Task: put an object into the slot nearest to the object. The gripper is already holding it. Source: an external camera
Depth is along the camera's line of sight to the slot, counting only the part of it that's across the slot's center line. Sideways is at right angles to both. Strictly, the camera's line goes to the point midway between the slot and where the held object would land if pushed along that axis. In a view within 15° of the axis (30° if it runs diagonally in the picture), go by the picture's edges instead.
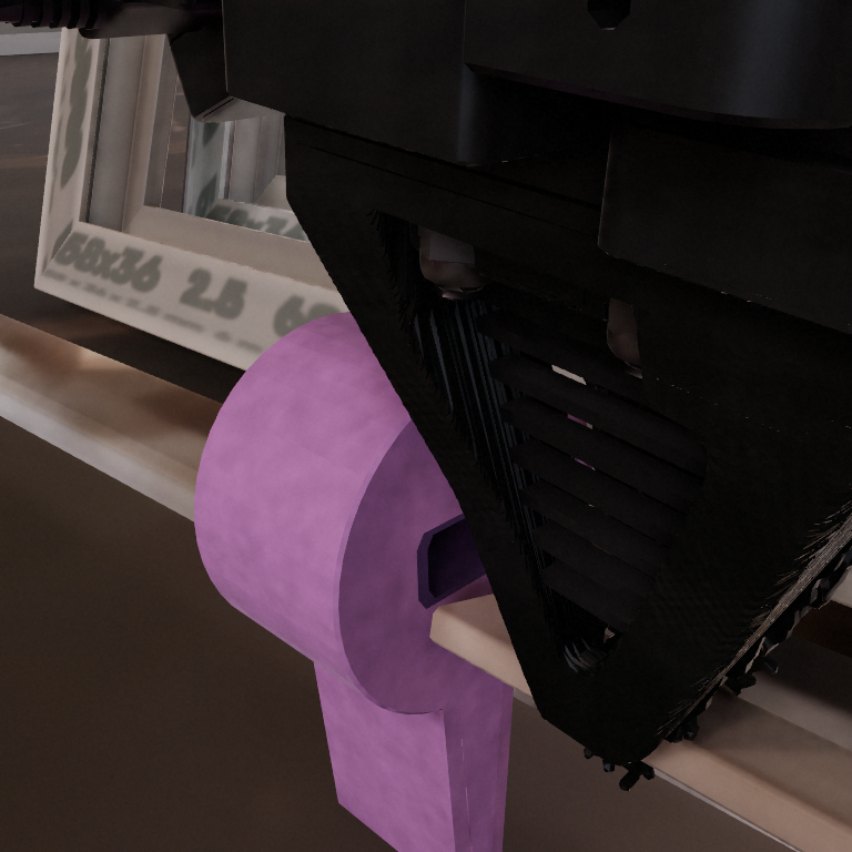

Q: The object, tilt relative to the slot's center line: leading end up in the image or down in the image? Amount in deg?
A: down, 1 degree
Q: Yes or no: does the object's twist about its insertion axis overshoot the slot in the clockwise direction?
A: Yes
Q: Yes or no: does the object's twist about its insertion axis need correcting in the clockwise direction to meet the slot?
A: No
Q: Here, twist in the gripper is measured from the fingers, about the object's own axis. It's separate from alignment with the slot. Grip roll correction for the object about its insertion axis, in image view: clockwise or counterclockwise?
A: counterclockwise
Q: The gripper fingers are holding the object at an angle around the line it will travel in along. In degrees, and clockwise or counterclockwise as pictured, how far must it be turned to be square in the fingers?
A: 16 degrees, counterclockwise
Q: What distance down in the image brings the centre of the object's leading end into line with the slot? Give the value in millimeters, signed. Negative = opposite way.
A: -10.8
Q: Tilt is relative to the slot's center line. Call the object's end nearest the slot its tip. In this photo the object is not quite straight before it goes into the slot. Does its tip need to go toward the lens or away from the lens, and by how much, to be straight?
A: Toward the lens, 4°
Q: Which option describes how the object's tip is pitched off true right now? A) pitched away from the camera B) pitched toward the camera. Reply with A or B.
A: A
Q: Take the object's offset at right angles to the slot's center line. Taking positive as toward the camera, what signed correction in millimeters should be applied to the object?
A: -4.1 mm
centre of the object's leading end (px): (474, 614)
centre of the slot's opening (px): (480, 541)
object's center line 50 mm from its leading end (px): (776, 772)
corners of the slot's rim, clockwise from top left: (427, 538), (528, 484), (527, 543), (429, 601)
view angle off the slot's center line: 54 degrees
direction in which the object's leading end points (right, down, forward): [-0.67, -0.23, 0.70]
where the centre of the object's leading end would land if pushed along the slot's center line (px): (437, 594)
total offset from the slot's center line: 11.5 mm
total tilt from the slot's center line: 4 degrees
